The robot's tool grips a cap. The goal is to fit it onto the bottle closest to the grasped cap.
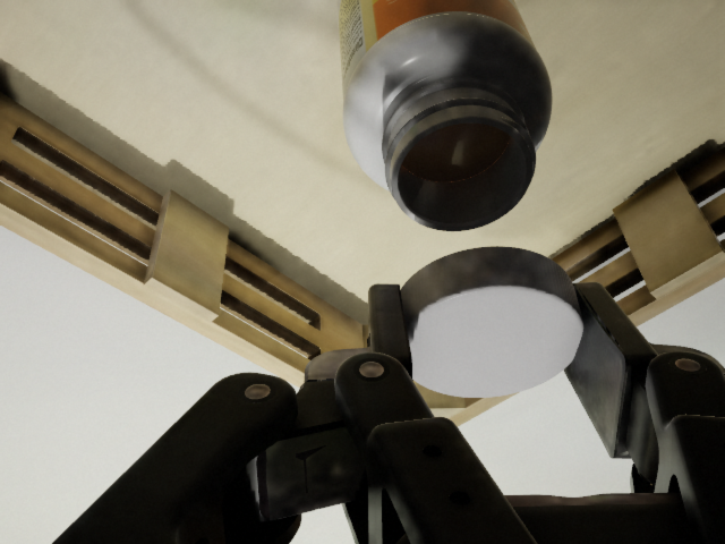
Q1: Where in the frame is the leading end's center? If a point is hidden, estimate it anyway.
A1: x=483, y=308

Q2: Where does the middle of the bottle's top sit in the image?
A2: x=462, y=178

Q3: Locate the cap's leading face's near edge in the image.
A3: x=468, y=248

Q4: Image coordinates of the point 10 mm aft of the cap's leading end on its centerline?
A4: x=489, y=344

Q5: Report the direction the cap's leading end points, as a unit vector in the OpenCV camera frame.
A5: [-0.02, -0.74, 0.67]

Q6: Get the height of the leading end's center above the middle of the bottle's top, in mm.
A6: 32.8 mm

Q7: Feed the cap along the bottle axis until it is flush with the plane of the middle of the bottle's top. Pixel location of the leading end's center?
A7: x=462, y=215

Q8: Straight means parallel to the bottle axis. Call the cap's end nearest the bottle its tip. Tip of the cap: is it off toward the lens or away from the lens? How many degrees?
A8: Toward the lens, 3.1°

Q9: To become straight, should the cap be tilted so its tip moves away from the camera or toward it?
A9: It should be tilted so its tip moves away from the camera.

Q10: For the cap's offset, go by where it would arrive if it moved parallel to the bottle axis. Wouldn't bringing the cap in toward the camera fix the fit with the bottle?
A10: Yes

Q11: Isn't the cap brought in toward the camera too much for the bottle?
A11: No

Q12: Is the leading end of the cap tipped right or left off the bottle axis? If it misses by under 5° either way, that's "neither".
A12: neither
